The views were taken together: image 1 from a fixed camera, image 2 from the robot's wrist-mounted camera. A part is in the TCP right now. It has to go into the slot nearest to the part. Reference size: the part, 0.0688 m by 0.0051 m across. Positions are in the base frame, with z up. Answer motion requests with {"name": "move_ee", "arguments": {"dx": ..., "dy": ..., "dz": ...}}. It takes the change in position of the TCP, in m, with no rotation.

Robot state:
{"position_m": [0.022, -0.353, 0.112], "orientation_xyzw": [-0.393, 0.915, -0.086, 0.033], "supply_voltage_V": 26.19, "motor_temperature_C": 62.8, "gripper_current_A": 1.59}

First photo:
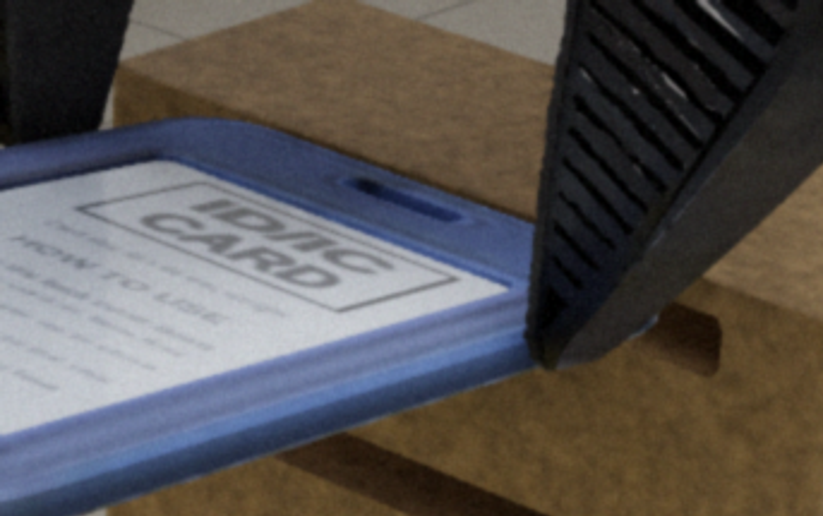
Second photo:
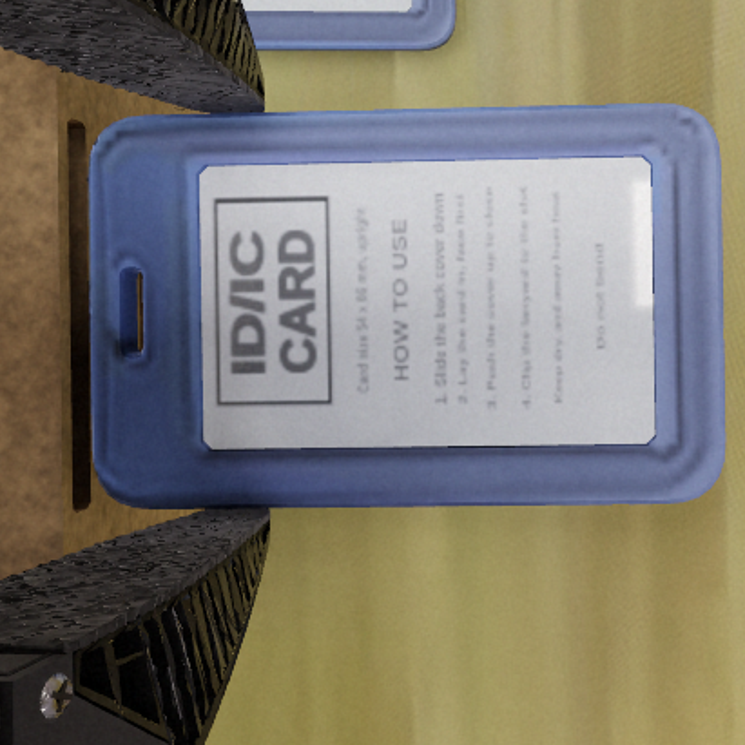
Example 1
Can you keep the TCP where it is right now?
{"name": "move_ee", "arguments": {"dx": 0.000, "dy": 0.000, "dz": 0.000}}

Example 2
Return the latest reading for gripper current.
1.59 A
